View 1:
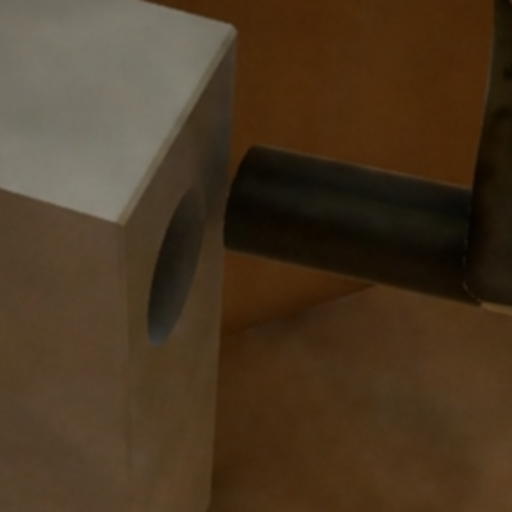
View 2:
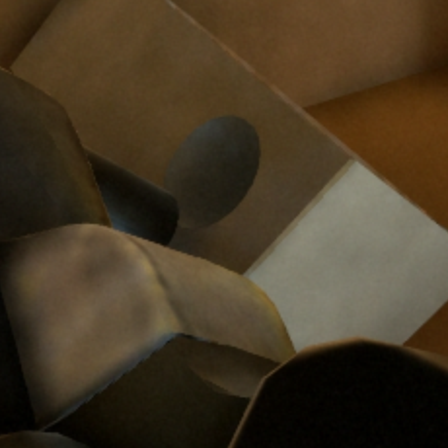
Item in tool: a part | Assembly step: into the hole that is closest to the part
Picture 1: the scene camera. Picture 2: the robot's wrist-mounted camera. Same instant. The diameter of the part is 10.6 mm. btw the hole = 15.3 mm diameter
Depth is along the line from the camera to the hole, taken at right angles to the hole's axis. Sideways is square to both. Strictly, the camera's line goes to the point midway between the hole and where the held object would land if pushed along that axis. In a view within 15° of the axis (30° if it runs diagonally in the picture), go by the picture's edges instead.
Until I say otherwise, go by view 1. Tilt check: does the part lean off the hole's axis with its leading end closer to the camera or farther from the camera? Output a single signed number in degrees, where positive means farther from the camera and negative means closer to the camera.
+2.6
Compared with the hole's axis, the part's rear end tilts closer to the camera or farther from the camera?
closer
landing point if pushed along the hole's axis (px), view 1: (214, 190)
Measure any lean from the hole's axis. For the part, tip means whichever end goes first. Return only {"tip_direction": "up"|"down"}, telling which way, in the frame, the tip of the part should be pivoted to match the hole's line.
{"tip_direction": "up"}
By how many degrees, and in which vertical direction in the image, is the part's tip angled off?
3.3° down
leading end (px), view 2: (148, 228)
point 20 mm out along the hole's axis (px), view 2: (97, 98)
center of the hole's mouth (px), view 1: (177, 266)
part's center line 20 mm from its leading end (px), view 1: (436, 241)
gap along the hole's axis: 2.4 mm
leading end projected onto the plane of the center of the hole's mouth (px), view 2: (160, 235)
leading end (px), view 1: (237, 197)
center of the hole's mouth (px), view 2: (209, 171)
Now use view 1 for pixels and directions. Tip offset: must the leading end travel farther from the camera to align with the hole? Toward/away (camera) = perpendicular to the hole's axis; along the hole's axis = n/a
no
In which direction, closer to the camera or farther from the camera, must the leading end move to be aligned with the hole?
closer
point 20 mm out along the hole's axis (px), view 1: (379, 326)
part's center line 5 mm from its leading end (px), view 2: (122, 214)
